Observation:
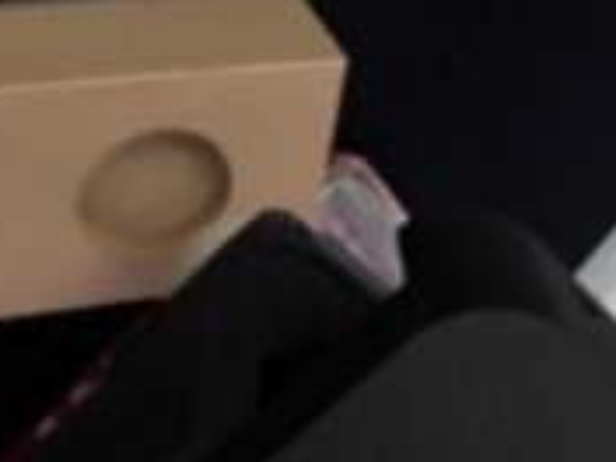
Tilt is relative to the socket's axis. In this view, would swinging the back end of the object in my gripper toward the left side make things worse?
Yes
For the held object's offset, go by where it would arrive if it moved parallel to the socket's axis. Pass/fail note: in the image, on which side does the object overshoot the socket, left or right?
Right
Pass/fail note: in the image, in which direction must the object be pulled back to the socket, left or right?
Left
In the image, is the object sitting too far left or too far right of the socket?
Right
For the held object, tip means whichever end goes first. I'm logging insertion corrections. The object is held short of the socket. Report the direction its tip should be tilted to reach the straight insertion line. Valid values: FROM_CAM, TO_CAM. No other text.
TO_CAM
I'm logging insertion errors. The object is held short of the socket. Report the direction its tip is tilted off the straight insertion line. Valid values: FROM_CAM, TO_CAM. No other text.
FROM_CAM
